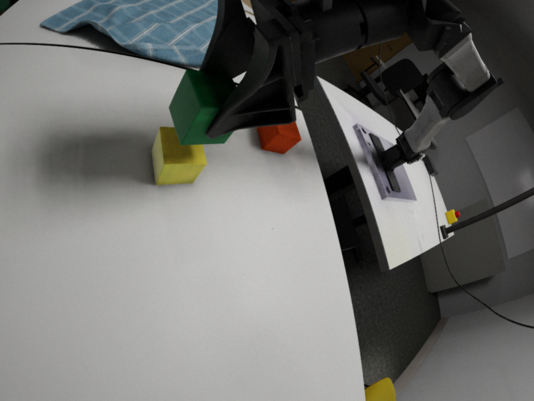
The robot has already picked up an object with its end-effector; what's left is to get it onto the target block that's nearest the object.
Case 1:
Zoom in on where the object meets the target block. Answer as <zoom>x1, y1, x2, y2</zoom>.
<zoom>130, 70, 270, 210</zoom>
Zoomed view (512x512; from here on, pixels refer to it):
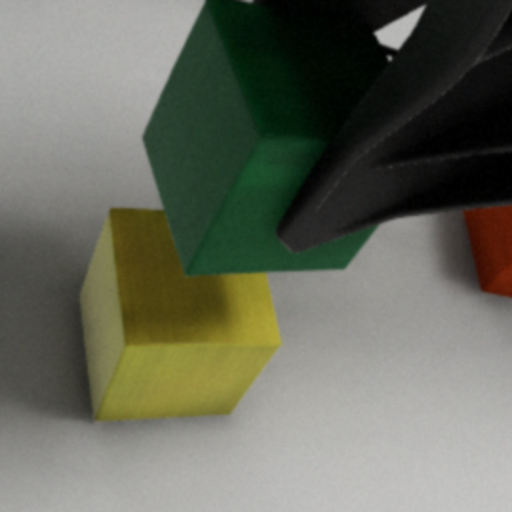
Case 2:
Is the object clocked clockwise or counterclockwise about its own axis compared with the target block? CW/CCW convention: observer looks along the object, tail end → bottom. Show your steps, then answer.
Across its bottom, its midline runs from [160, 203] to [316, 204]
Matched to the target block, that would run from [158, 194] to [319, 212]
So it's rolled about 7° counterclockwise
Final answer: counterclockwise
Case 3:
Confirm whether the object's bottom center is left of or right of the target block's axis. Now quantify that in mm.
right, 2.2 mm
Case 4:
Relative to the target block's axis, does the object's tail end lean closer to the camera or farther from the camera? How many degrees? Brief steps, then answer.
If it were straight, the object would be seen about 45° from end-on
It's seen about 49° from end-on
Its tail end leans 49 - 45 = 4° farther from the camera, so its bottom points closer to the camera
Final answer: farther, 4°
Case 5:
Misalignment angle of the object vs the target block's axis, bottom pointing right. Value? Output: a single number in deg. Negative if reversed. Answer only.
0
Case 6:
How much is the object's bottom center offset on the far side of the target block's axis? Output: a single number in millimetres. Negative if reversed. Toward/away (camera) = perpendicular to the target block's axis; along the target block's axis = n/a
2.7
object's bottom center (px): [242, 203]
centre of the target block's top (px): [194, 273]
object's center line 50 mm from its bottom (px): [323, 70]
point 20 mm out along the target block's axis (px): [215, 234]
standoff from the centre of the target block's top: 33.8 mm
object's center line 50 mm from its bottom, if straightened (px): [318, 77]
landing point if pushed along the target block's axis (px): [204, 271]
